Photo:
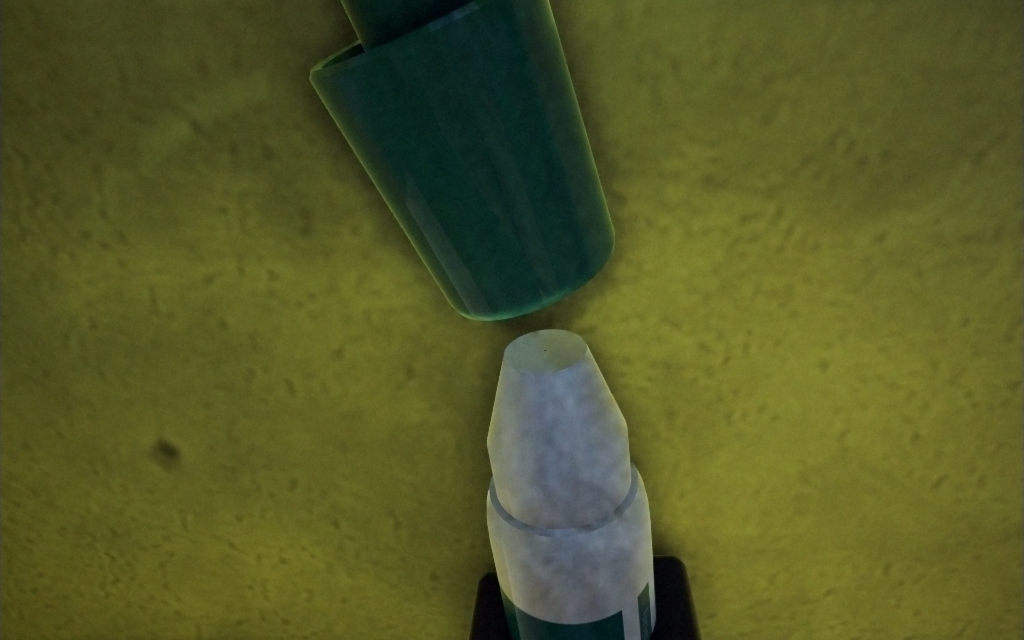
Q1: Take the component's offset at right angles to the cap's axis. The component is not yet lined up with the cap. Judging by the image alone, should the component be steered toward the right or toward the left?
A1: Toward the right
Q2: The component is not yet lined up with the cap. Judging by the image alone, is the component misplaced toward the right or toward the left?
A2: Toward the left
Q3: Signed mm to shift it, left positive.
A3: -2.1 mm
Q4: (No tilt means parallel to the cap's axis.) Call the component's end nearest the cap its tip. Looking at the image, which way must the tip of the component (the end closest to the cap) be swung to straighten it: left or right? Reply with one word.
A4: left
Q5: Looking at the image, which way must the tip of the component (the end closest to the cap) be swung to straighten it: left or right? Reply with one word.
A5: left
